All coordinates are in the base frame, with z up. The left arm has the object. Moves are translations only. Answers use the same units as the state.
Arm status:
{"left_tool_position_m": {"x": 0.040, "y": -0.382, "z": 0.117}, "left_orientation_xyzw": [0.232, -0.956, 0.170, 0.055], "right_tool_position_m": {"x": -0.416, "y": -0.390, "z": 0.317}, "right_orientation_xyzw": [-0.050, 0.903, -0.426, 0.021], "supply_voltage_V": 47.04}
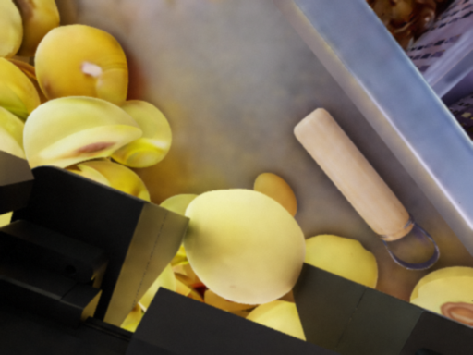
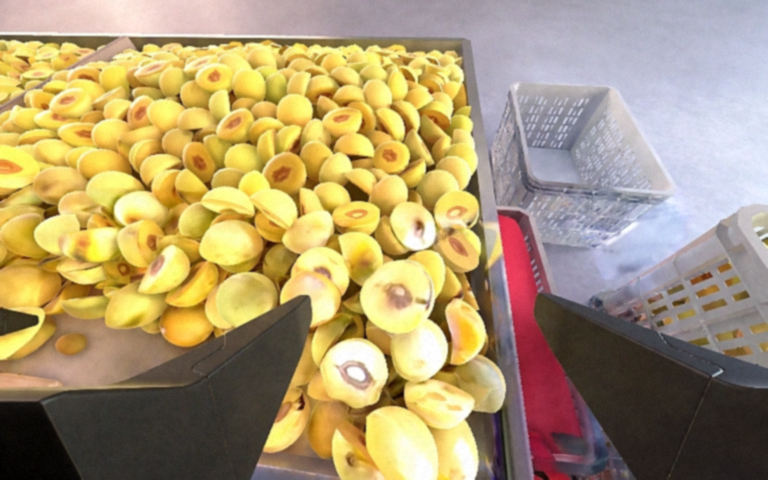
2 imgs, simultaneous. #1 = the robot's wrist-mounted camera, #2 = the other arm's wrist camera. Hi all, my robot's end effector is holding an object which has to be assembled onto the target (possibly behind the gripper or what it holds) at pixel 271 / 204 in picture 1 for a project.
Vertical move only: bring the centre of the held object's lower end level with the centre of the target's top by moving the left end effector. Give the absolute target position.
{"x": 0.040, "y": -0.382, "z": 0.061}
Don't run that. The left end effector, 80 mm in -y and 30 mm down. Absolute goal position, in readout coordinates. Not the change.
{"x": 0.040, "y": -0.462, "z": 0.087}
